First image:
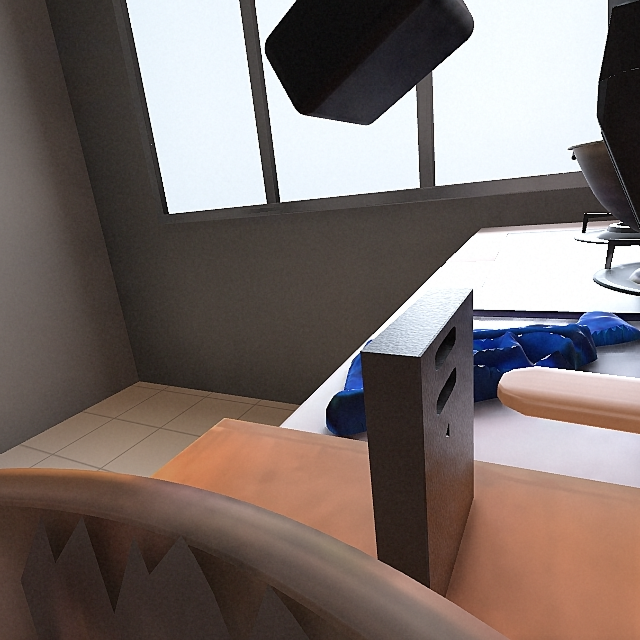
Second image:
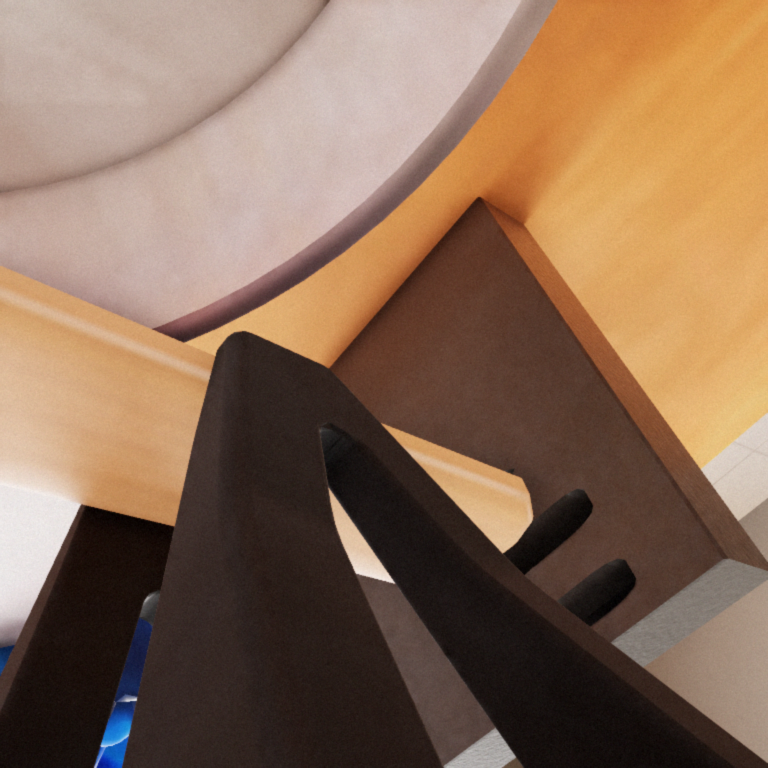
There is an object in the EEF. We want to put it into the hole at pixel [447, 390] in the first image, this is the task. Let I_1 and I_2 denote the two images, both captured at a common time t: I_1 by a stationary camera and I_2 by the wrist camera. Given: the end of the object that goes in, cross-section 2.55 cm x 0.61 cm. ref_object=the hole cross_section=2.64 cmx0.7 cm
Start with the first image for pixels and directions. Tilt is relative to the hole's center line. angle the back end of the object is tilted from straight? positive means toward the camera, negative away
+4°
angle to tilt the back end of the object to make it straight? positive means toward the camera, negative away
-4°
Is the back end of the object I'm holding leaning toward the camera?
Yes.
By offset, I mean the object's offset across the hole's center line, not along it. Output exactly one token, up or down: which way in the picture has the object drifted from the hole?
up
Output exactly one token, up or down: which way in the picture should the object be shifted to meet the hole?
down
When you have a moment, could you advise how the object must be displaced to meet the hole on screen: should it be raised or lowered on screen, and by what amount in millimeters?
Lowered, 3.5 mm
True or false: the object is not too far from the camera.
True
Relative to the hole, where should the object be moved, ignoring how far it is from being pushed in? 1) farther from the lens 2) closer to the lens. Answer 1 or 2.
1
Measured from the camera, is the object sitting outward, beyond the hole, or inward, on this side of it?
Inward
